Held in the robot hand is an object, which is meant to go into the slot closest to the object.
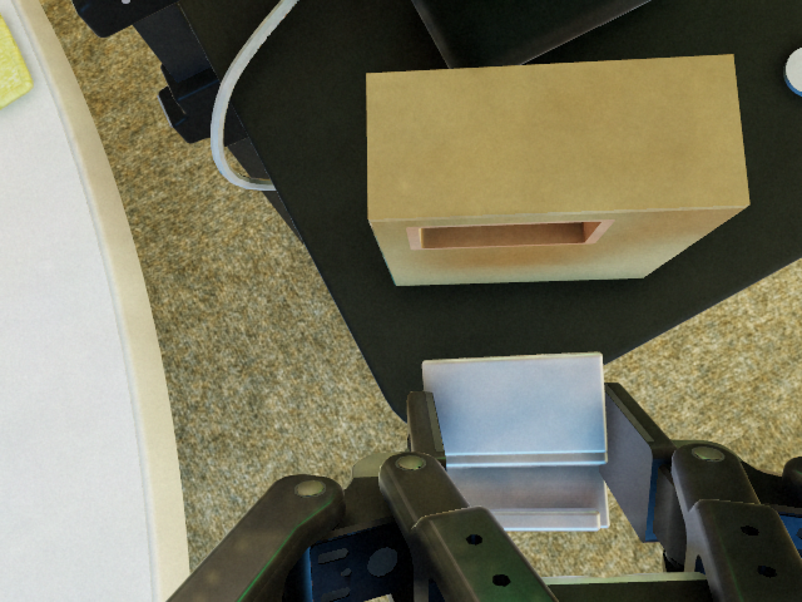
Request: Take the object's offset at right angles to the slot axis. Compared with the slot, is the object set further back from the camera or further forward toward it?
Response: Further back

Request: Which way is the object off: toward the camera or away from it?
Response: Away from the camera, 3.9 mm.

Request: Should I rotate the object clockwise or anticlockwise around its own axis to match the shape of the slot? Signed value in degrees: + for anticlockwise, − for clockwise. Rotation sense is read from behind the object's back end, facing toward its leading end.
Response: -7

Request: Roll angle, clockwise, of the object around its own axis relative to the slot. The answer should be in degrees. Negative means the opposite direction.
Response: -7

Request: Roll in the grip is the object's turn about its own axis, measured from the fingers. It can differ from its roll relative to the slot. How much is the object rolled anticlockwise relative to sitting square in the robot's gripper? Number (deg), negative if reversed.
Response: 12

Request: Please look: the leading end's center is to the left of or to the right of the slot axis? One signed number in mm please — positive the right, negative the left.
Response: -0.1

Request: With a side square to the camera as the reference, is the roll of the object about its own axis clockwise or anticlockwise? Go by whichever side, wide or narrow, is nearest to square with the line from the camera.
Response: anticlockwise
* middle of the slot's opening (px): (505, 235)
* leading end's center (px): (510, 358)
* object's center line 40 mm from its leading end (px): (520, 522)
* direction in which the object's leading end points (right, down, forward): [-0.03, -0.98, 0.17]
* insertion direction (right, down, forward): [-0.02, -0.99, 0.17]
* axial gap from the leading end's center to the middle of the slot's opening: 31.0 mm
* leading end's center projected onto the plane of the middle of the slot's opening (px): (505, 239)
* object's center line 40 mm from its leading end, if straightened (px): (518, 522)
